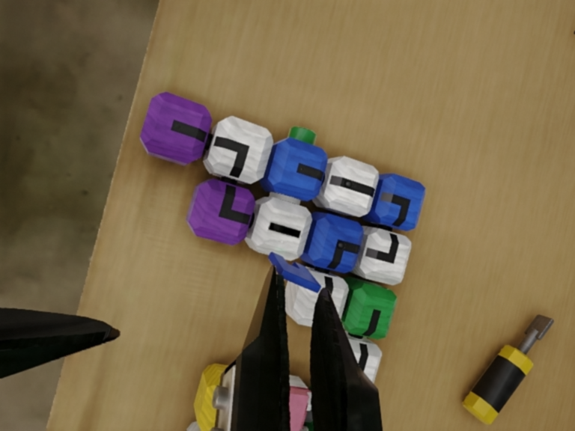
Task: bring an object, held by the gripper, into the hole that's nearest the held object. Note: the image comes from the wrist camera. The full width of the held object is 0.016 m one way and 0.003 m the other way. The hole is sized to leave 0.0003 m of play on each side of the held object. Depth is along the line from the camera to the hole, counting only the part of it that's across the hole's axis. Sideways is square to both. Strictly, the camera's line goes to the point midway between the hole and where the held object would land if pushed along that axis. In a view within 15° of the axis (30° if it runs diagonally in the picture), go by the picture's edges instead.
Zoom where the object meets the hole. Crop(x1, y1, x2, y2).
crop(180, 160, 320, 300)
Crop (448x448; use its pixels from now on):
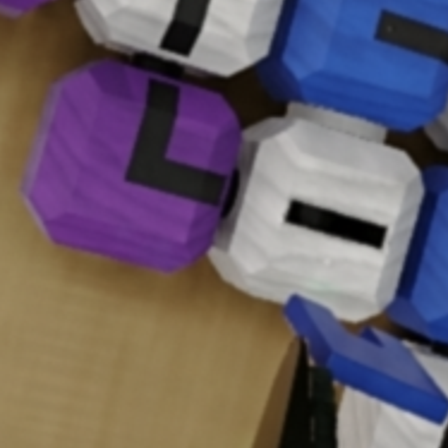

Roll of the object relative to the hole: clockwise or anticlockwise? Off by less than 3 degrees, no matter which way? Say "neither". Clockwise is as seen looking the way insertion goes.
Clockwise

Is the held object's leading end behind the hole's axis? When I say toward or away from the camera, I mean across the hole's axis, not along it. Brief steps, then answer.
Leading end at [337, 319], hole at [338, 224]
Gap along the axis ≈ 42.9 mm
Pushed straight in, it lands at [251, 274]
Its miss has a component of 61.4 px toward the viewer
Scale that way ≈ 6.11 px/mm
Offset = 61.4 / 6.11 = 10.0 mm
So: No

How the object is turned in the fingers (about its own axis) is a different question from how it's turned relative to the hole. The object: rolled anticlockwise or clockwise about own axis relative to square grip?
Clockwise

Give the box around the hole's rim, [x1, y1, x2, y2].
[287, 199, 388, 248]

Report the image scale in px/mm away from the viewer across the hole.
6.0

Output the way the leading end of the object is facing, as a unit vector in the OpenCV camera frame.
[-0.26, -0.25, 0.93]

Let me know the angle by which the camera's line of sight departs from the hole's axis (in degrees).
19 degrees

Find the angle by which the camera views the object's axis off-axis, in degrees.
25 degrees

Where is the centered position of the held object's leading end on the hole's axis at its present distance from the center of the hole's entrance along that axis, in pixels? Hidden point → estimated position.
[442, 257]
